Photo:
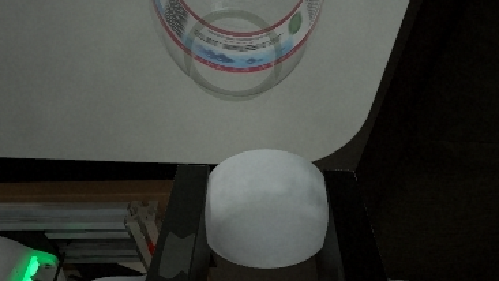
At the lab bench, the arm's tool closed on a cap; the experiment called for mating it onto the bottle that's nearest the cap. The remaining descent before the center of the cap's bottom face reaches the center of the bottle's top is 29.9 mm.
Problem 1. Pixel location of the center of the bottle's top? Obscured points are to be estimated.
x=232, y=81
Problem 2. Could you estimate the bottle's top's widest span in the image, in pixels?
86 px
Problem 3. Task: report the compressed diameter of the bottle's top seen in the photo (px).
74 px
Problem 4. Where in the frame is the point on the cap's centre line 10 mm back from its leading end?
x=266, y=229
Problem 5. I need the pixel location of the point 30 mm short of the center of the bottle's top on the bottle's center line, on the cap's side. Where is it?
x=227, y=162
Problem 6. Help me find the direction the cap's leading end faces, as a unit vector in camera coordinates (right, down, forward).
[0.01, -0.72, 0.69]
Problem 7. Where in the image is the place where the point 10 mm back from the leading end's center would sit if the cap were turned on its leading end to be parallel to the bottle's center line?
x=267, y=230
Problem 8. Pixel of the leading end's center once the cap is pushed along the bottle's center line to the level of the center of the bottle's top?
x=263, y=114
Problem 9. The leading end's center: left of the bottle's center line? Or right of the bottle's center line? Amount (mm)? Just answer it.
right, 9 mm
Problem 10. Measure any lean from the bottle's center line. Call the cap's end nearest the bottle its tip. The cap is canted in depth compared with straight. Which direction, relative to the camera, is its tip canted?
Away from the camera
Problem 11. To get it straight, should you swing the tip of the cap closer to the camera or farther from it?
closer
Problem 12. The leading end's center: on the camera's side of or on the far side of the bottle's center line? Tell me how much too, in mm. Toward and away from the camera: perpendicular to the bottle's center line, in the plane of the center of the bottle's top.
far side, 11 mm
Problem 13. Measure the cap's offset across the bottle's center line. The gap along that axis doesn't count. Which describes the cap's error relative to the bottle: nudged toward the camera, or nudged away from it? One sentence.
It's nudged away from the camera.
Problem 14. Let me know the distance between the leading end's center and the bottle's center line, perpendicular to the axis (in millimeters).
14 mm
